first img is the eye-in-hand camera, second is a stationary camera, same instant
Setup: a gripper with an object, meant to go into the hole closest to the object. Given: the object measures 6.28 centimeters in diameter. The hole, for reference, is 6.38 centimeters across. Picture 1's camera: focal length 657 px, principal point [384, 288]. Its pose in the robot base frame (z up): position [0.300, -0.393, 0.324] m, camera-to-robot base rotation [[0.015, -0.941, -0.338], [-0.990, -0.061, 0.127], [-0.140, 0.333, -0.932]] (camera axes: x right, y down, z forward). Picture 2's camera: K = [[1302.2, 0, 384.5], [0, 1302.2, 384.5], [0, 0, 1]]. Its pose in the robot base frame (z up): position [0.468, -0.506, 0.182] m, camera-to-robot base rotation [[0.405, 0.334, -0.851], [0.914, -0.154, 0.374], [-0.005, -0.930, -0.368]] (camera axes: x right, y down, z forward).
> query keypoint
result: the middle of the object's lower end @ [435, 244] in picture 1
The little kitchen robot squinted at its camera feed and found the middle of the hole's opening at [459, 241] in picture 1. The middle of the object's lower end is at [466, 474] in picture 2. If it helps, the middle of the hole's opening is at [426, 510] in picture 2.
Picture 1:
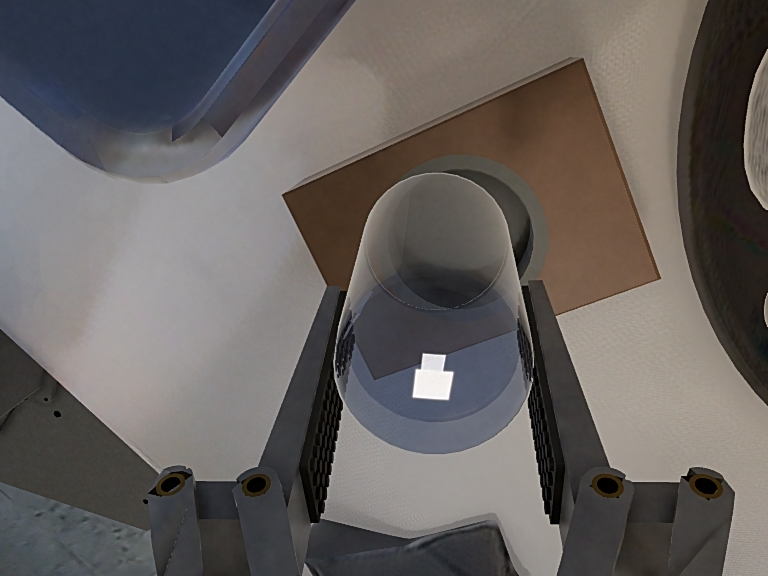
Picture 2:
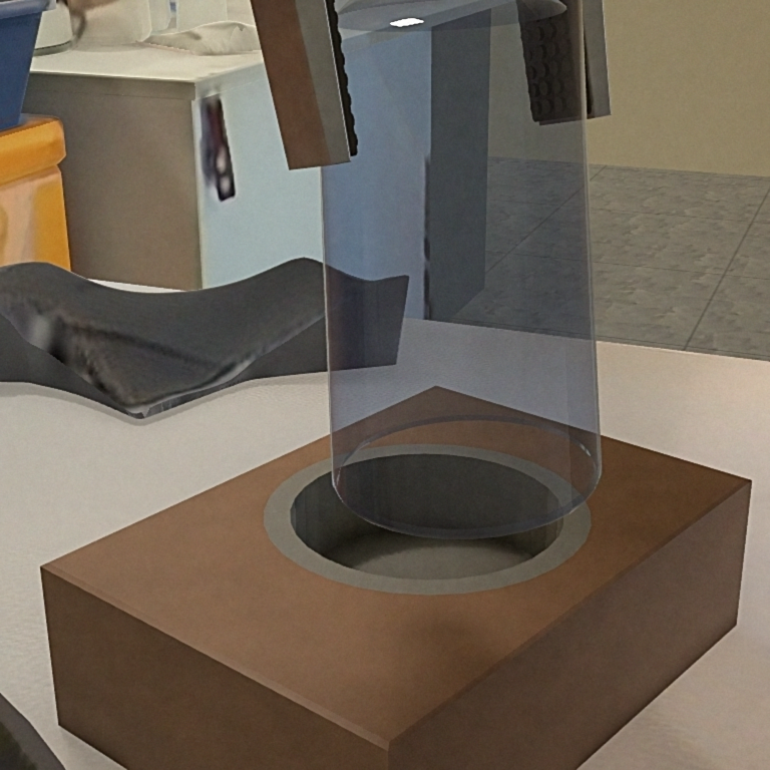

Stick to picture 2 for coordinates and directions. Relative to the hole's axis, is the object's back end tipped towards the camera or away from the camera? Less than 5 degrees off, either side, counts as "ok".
ok
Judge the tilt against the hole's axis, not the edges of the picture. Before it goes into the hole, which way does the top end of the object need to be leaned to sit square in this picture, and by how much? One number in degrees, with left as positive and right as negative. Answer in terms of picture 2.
-3°
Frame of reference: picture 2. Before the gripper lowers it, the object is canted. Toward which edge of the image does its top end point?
Left
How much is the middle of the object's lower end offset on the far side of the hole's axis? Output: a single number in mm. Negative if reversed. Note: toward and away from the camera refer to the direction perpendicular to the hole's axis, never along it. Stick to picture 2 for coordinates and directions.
4.3
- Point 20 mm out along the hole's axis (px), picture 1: [457, 254]
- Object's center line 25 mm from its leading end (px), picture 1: [435, 262]
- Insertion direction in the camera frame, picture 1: [0.14, -0.33, 0.93]
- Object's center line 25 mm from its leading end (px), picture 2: [461, 376]
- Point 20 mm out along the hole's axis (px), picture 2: [427, 432]
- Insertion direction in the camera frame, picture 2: [0.01, 0.93, 0.37]
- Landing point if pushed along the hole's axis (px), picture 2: [465, 503]
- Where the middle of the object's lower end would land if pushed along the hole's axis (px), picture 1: [436, 239]
